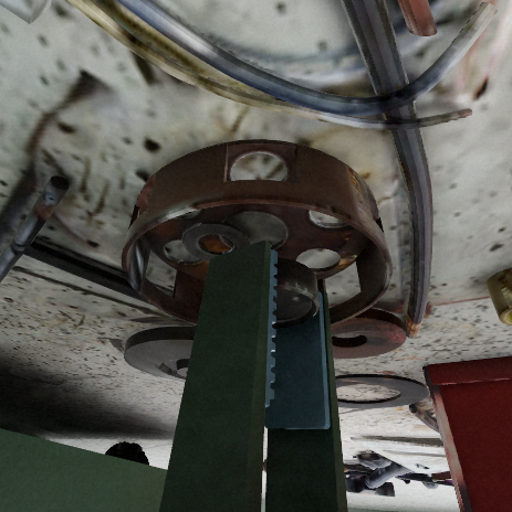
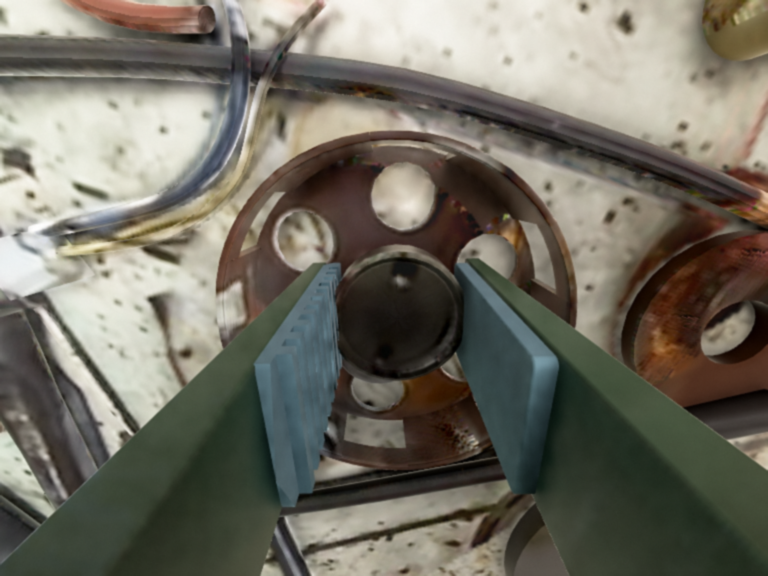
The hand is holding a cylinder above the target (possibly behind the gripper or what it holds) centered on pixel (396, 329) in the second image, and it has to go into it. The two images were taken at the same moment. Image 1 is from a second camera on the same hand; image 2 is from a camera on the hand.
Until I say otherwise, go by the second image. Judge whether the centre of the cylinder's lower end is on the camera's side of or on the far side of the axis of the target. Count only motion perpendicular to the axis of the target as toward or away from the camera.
camera's side
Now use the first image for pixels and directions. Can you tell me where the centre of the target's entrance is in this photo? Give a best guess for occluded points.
(255, 284)
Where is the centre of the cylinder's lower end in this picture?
(271, 280)
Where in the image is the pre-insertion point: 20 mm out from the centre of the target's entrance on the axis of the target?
(253, 335)
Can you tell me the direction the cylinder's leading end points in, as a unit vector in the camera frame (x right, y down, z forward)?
[0.05, -0.76, 0.65]
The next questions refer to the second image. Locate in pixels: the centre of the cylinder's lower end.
(396, 304)
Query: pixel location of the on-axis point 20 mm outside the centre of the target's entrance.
(398, 368)
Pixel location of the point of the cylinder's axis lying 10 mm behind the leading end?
(397, 319)
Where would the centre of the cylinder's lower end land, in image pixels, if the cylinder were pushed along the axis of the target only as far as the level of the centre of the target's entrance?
(396, 303)
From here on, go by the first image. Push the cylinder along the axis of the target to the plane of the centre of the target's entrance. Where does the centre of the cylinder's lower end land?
(271, 279)
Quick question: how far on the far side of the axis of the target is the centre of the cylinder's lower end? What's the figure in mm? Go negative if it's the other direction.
-4.2
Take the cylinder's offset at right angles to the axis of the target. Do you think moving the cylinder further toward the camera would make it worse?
Yes
